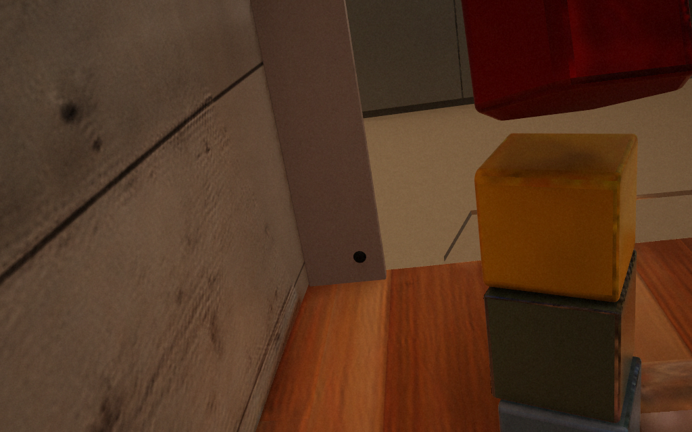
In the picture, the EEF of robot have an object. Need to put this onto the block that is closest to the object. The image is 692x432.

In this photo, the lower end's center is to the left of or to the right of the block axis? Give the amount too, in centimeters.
Right, 0.5 cm
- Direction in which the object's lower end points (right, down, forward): [0.13, 0.99, 0.01]
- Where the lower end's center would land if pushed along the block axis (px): [582, 169]
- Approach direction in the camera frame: [0.16, 0.91, 0.39]

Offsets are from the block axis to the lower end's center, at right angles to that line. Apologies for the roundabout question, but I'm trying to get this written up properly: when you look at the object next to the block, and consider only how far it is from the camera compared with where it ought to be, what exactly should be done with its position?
Move it farther from the camera

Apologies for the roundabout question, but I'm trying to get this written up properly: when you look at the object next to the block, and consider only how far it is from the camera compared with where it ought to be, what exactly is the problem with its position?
It's too close to the camera
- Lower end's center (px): [581, 101]
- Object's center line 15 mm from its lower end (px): [571, 23]
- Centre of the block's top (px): [557, 150]
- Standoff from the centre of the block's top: 1.4 cm

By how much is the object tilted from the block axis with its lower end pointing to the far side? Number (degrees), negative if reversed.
-21.6

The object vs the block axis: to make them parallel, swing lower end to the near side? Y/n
No
